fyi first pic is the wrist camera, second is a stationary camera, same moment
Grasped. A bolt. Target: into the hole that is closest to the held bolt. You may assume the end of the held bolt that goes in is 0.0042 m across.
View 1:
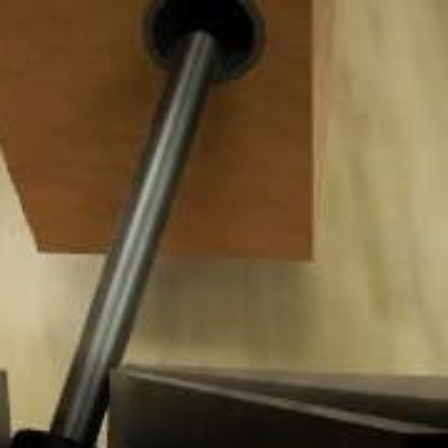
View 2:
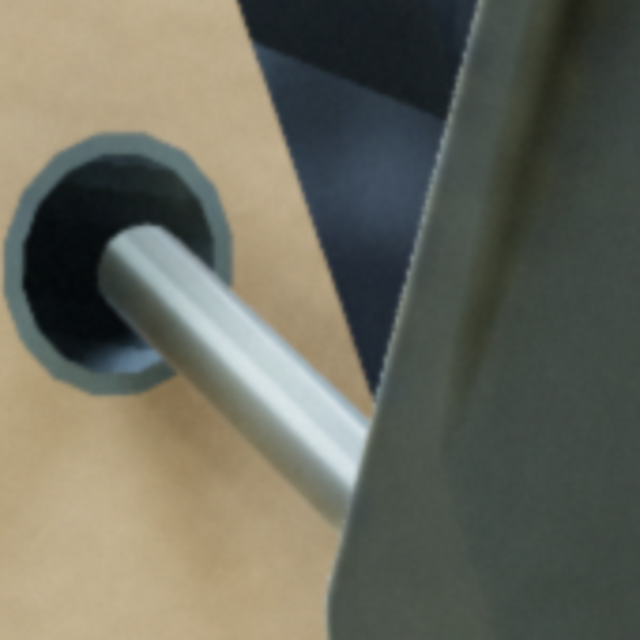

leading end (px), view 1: (201, 40)
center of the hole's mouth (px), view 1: (203, 35)
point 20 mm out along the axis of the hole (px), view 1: (169, 181)
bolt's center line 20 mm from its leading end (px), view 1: (141, 223)
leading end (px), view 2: (130, 259)
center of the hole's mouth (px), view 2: (119, 263)
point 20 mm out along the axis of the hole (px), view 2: (344, 297)
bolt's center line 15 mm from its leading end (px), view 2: (271, 397)
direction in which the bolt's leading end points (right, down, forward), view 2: [-0.42, -0.27, 0.87]
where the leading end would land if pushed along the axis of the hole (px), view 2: (118, 257)
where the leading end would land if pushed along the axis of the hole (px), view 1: (203, 33)
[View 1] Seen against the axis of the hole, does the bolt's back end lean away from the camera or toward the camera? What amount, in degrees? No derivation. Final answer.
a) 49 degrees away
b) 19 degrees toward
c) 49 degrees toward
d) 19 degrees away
d
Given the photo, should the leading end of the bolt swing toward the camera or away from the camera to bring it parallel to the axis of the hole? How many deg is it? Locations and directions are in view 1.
19 degrees away
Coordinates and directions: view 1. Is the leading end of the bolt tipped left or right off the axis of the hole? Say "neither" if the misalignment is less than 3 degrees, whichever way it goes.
right
